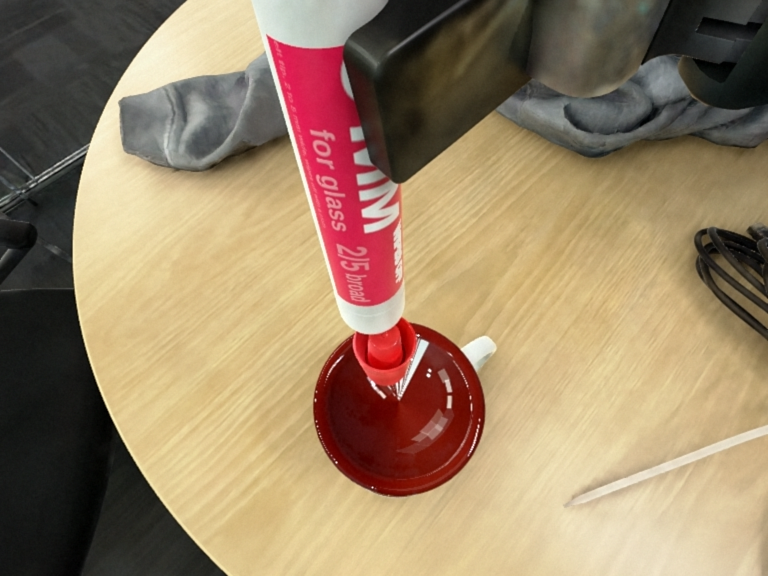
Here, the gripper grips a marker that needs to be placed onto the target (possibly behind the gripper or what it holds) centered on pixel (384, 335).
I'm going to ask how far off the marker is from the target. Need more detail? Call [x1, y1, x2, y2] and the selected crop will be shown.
[320, 250, 480, 410]
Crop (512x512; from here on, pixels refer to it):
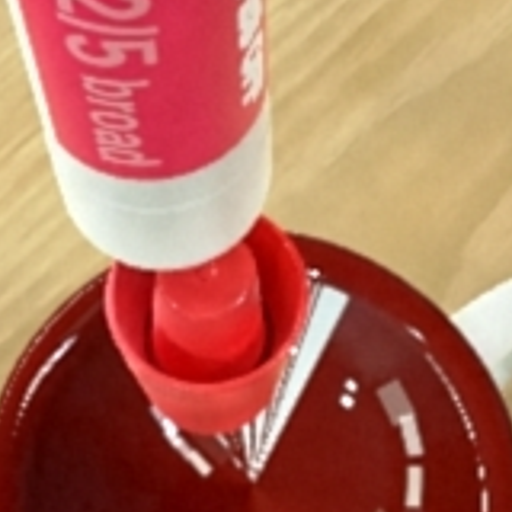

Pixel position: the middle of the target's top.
(206,272)

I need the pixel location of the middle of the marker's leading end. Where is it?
(166,177)

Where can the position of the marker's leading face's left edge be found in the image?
(63,187)

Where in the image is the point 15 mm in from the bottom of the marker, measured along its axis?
(153,92)

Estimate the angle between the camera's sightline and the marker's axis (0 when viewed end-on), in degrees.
27

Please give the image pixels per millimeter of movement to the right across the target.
11.2

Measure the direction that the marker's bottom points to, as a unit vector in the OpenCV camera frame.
[0.04, 0.48, 0.88]

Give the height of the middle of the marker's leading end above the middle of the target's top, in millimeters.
6.2

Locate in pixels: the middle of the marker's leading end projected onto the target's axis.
(205,247)

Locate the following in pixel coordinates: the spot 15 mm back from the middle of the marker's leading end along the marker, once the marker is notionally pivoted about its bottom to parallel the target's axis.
(157,100)

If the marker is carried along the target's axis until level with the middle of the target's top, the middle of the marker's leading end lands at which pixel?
(170,204)

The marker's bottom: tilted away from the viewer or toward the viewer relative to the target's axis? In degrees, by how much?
3 degrees toward

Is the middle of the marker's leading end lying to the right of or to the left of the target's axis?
left

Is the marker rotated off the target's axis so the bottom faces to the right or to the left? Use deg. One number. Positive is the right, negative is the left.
+1

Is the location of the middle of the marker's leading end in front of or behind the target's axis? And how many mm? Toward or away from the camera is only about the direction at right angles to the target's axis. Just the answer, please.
6.9 mm behind

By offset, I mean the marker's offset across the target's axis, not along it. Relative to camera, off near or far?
Far
